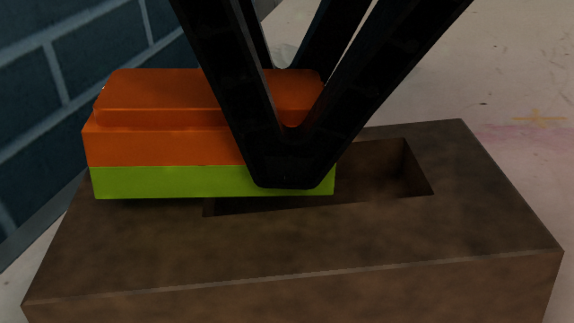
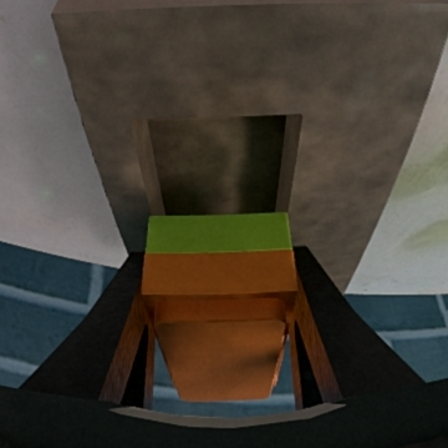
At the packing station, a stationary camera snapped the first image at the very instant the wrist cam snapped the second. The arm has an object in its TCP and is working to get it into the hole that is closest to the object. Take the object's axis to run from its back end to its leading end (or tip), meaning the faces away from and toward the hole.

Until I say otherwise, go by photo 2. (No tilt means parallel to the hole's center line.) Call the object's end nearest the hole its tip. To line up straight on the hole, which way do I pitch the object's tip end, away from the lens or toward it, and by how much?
Toward the lens, 6°
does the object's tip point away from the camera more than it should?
yes
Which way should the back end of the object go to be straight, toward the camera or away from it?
Away from the camera, by 6°.
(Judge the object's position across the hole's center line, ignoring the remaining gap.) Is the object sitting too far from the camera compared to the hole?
Yes
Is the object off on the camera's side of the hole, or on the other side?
the other side
